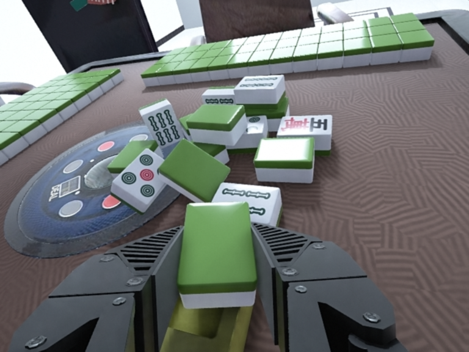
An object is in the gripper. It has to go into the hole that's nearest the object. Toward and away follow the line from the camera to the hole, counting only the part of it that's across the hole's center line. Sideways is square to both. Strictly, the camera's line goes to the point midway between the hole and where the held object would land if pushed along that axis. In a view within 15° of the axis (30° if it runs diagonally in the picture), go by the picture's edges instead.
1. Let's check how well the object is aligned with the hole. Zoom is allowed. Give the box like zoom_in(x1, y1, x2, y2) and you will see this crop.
zoom_in(90, 102, 340, 352)
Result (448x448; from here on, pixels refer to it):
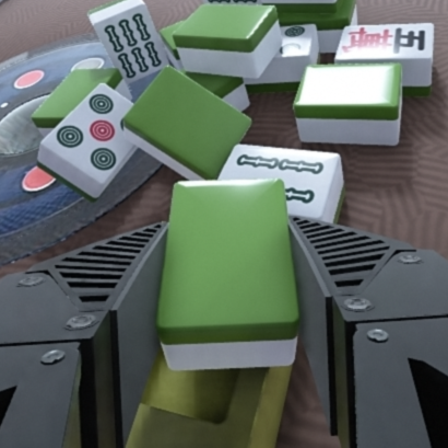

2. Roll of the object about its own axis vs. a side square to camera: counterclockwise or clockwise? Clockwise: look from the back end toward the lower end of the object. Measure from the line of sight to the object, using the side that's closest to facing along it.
clockwise

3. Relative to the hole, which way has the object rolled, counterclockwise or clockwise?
counterclockwise

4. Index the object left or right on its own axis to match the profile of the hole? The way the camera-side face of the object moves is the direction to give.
left

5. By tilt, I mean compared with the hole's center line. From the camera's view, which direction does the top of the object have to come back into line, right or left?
Left

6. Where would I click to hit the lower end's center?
(231, 288)

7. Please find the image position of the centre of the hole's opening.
(197, 323)

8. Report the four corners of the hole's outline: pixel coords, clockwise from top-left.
(177, 249), (270, 262), (223, 426), (111, 395)

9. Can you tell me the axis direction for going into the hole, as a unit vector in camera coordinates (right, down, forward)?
[0.21, 0.73, 0.65]

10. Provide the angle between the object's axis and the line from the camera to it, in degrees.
30°

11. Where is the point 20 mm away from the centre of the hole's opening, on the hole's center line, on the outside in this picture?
(177, 292)

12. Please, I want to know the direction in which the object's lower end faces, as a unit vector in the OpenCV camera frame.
[0.00, 0.76, 0.65]

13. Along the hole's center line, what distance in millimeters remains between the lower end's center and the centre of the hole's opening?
7 mm

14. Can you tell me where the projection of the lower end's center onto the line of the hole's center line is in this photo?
(190, 313)

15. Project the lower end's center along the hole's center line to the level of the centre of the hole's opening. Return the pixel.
(237, 299)

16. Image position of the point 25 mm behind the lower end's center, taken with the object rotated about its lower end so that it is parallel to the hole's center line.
(210, 243)
